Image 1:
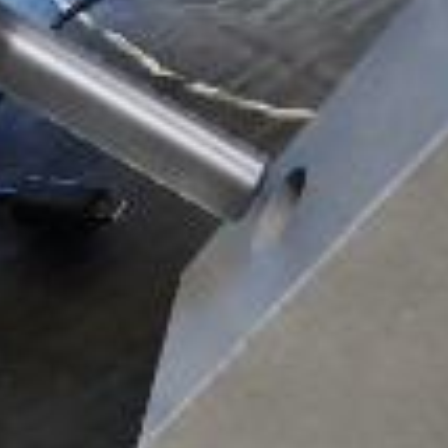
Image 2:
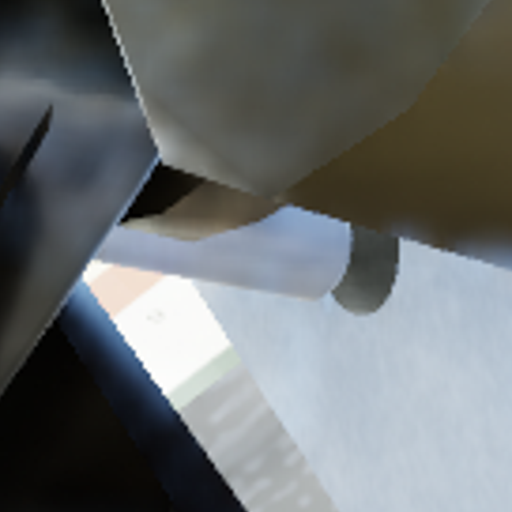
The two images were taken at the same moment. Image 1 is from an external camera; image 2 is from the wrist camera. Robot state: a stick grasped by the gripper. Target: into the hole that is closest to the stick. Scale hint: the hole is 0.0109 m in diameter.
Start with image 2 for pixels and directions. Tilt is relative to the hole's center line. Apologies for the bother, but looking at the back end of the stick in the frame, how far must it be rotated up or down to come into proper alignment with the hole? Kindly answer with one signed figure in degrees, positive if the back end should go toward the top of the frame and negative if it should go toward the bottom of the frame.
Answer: -12°
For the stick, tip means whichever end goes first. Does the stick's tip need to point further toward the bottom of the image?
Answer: No
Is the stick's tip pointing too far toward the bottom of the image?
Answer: Yes
